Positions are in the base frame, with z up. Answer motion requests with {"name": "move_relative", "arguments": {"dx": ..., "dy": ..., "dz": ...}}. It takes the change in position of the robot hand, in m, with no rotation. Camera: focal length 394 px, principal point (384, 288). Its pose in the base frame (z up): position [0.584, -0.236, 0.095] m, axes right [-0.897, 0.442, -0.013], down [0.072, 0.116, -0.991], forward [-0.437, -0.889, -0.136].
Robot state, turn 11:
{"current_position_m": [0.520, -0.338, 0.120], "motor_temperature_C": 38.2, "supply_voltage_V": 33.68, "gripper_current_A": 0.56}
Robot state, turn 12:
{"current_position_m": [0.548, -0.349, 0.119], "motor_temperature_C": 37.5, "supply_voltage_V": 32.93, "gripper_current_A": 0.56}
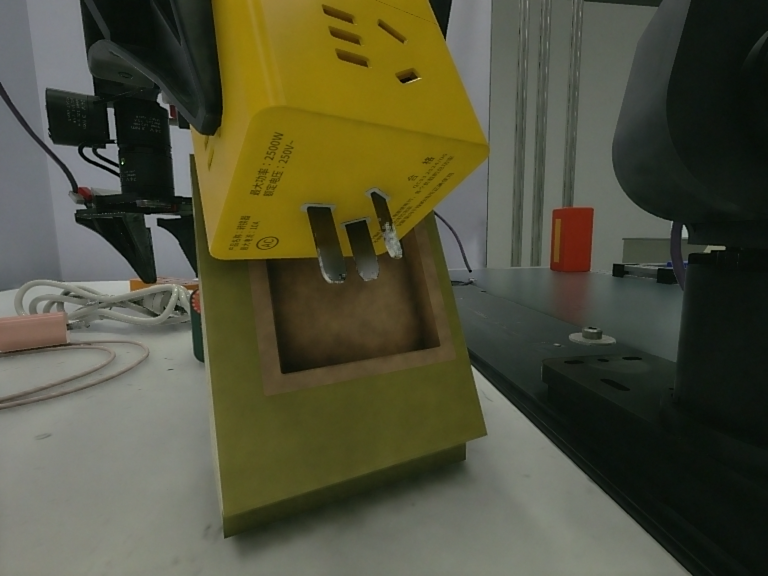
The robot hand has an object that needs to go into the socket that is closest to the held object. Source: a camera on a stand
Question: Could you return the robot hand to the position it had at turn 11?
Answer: {"name": "move_relative", "arguments": {"dx": -0.028, "dy": 0.011, "dz": 0.001}}
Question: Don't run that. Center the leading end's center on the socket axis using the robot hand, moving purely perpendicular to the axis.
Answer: {"name": "move_relative", "arguments": {"dx": -0.022, "dy": 0.013, "dz": -0.030}}
